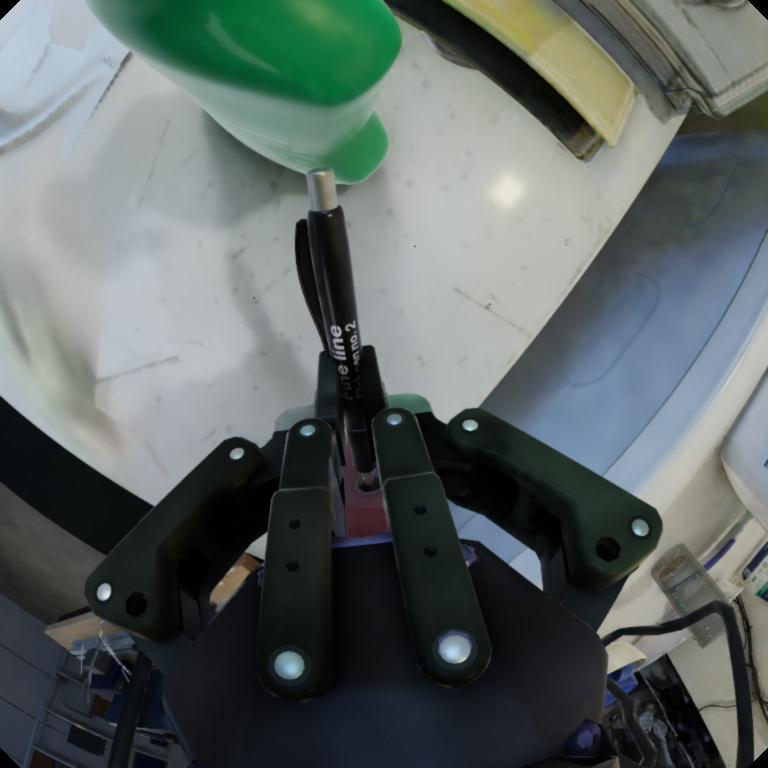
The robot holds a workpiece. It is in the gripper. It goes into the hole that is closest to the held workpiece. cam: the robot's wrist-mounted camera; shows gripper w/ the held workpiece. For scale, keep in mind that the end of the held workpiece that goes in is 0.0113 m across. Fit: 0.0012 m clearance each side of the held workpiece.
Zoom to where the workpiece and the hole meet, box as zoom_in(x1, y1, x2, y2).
zoom_in(300, 370, 440, 510)
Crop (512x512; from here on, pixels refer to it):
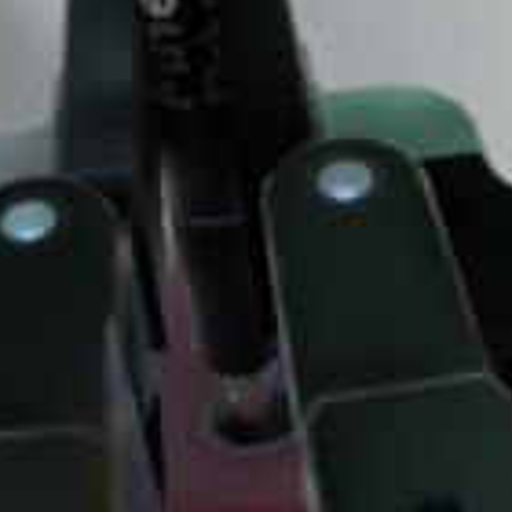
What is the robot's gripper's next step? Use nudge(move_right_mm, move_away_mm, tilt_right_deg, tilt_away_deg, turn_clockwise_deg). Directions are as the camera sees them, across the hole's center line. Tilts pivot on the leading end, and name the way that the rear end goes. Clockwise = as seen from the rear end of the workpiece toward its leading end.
nudge(0.3, 6.1, 1, 20, 0)
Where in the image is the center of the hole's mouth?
(254, 415)
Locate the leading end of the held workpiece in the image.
(252, 414)
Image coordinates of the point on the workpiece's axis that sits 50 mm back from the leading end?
(210, 194)
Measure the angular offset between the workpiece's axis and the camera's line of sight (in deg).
30°
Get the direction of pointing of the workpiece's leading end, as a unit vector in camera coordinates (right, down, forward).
[0.06, 0.71, 0.71]
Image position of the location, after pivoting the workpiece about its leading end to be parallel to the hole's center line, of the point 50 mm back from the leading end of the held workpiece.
(206, 100)
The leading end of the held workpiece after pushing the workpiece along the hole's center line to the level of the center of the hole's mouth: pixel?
(256, 442)
